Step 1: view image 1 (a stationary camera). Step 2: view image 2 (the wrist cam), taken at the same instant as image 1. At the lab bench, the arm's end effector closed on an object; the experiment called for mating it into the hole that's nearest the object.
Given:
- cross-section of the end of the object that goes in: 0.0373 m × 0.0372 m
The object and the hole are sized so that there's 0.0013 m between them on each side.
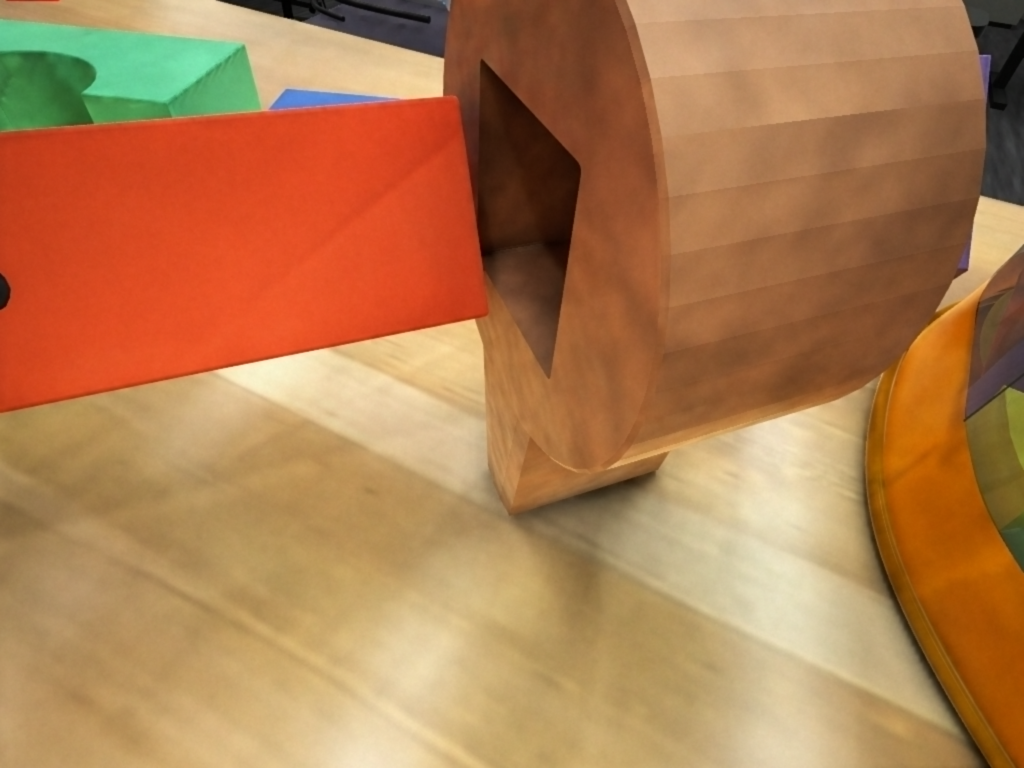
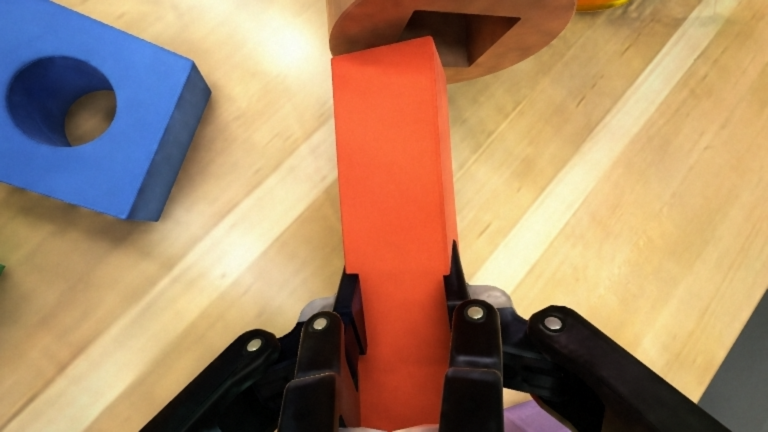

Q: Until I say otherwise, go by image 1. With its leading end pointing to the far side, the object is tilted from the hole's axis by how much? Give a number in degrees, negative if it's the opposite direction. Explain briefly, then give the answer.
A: Leading end at (450, 213)
50 mm back along its center line: (177, 251)
If it were straight, that would be at (177, 253)
The difference has a component of 0.2 px to the far side
At about 1.09 px/mm, that's 0.2 / 1.09 = 0.2 mm
Its rear end leans asin(0.2 / 50) = 0° that way
Answer: 0
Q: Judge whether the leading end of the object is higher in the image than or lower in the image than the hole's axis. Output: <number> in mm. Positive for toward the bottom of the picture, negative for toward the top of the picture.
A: -3.4
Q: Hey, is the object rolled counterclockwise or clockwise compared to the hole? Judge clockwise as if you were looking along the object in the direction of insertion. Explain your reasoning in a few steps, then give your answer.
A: Across its leading end, its midline runs from (435, 112) to (465, 304)
Matched to the hole, that would run from (449, 119) to (452, 287)
So it's rolled about 31° counterclockwise
Answer: counterclockwise
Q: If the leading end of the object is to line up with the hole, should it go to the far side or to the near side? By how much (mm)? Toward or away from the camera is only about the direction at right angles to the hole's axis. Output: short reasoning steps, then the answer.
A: Image 1: leading end at (450, 213), hole at (515, 222)
Image 2: leading end at (392, 66), hole at (446, 43)
Let g be the gap along the axis, d the offset away from image 1's camera, and s the offset downward in image 1
s ≈ -3.4 mm
In image 1 it looks 12.6 mm out along the axis: 0.94 g + 0.34 d + 0.01 s = 12.6
In image 2 it looks -21.1 mm across the axis (right is positive): -0.99 d + 0.1 s = -21.1
Solving: g = 5.9 mm, d = 21.0 mm
Answer: near side, 21.0 mm
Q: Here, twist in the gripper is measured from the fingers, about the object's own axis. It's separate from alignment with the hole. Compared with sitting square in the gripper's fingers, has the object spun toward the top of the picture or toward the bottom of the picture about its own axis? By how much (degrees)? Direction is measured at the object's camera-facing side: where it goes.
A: up, 8 deg
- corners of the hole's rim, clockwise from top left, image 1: (480, 56), (583, 165), (549, 382), (476, 256)
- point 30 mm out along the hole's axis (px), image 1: (338, 250)
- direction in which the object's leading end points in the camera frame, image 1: [0.93, -0.22, 0.28]
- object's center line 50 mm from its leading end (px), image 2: (402, 194)
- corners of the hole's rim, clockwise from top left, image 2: (414, 9), (523, 17), (468, 67), (383, 65)
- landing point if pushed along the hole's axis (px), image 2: (391, 52)
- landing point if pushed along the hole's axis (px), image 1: (478, 209)
